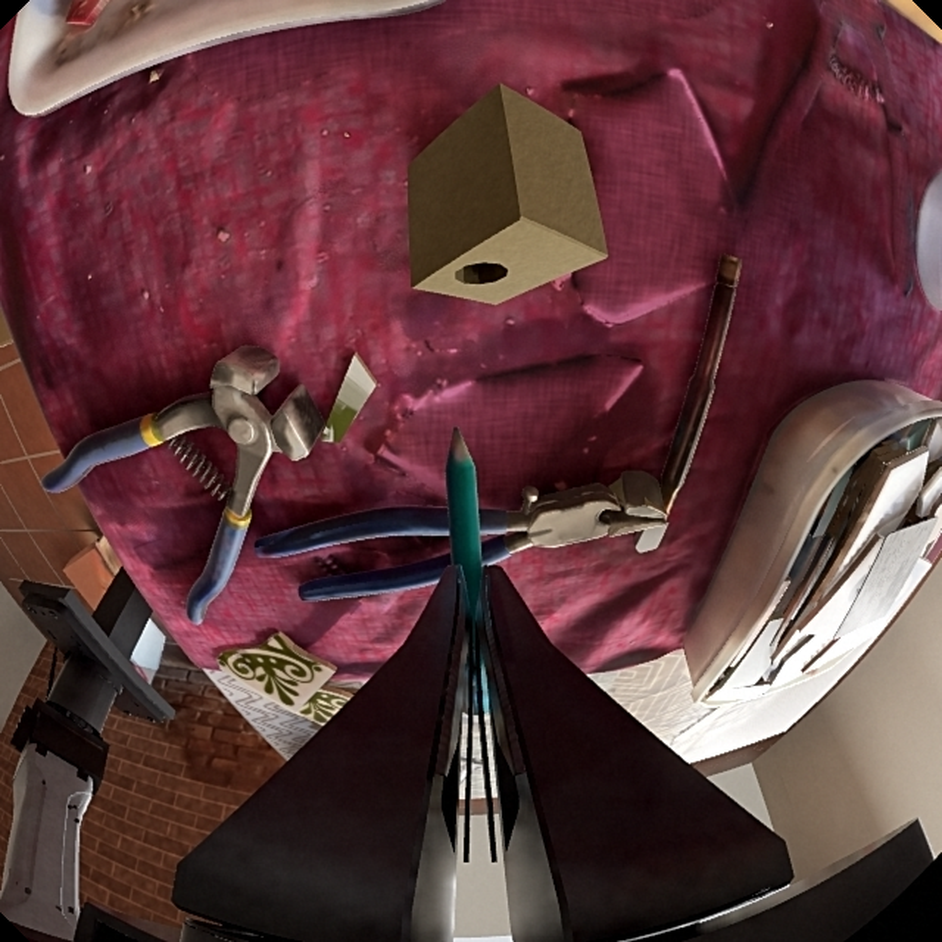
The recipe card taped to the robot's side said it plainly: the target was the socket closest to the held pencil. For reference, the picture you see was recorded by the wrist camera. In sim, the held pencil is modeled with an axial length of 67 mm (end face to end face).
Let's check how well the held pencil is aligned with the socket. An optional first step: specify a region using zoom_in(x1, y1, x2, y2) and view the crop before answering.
zoom_in(190, 140, 640, 590)
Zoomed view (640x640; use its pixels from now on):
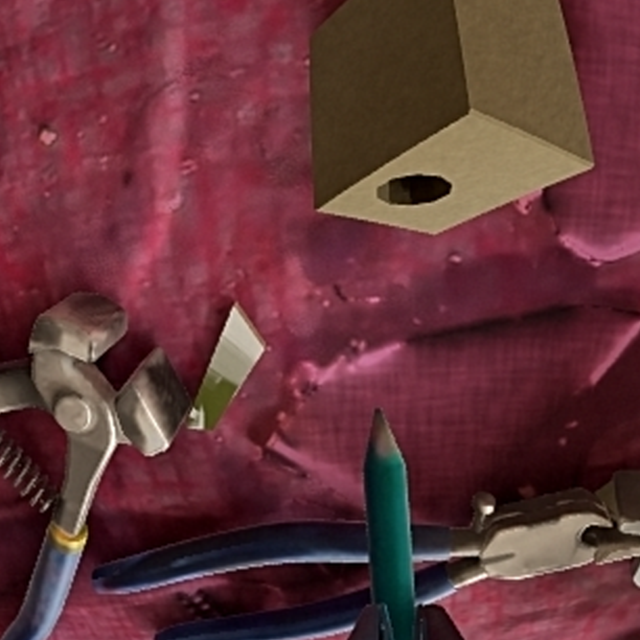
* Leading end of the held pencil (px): [378, 408]
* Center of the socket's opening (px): [414, 190]
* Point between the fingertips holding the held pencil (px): [398, 638]
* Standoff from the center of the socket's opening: 34.2 mm
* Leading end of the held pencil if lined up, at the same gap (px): [431, 401]
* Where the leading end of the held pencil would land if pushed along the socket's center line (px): [364, 207]
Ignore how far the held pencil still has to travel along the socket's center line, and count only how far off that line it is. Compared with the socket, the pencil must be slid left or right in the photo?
Right
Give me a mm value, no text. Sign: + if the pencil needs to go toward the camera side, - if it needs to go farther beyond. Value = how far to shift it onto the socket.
5.6
